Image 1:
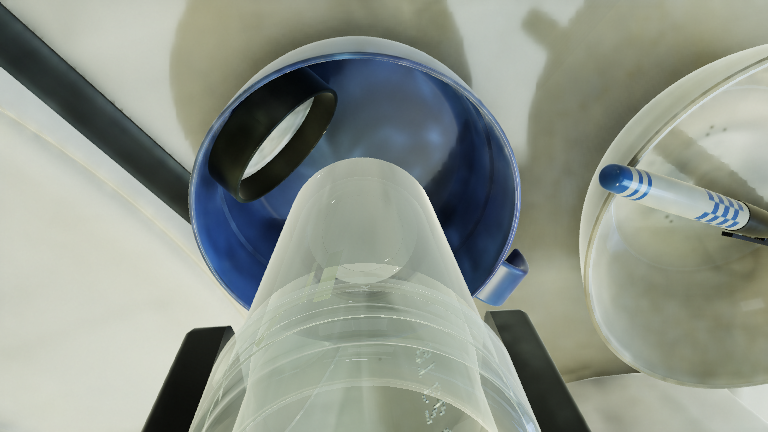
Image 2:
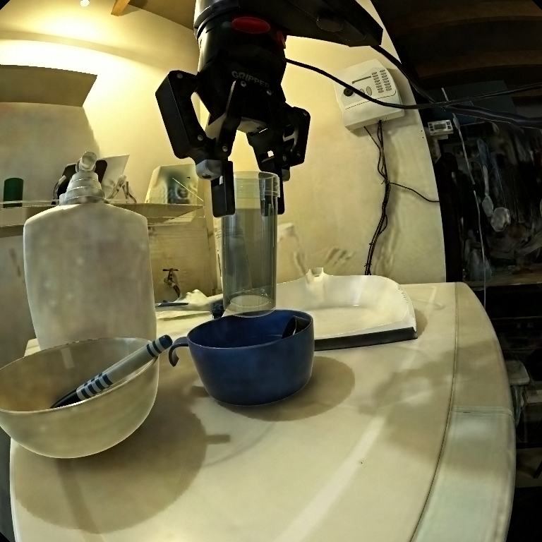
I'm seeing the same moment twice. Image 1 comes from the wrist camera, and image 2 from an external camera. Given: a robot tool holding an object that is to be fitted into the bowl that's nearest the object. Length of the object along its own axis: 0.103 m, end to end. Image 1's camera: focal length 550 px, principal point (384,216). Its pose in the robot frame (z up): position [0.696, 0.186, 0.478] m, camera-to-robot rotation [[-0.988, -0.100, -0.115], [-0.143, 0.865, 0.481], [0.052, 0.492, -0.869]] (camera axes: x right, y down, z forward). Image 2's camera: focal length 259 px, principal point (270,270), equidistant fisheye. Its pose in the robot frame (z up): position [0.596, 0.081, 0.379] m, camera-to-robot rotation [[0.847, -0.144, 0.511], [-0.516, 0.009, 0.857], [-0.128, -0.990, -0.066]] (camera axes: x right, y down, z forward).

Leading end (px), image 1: (362,227)
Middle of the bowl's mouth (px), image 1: (357,220)
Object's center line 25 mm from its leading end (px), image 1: (362,259)
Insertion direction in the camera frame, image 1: [-0.05, -0.49, 0.87]
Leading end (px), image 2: (249,307)
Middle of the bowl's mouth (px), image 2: (249,325)
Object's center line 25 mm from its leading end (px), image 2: (249,277)
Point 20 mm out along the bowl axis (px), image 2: (245,302)
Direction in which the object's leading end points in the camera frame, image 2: [-0.01, 0.98, 0.22]
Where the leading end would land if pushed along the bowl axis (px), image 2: (252,326)
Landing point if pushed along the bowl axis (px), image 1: (361,201)
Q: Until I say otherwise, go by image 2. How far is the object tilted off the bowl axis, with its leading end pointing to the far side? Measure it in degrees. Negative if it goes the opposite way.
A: 10
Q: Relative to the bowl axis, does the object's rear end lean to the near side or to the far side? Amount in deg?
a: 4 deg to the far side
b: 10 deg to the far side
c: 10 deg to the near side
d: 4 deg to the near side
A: c
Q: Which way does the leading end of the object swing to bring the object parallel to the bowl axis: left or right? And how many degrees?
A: 7 deg right
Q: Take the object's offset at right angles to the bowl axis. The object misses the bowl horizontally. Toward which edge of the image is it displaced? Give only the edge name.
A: right
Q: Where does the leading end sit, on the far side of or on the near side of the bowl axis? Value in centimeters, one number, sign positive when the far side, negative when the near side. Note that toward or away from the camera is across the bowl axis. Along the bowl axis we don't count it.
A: -0.64
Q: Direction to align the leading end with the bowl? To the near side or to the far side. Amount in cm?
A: 0.64 cm to the far side
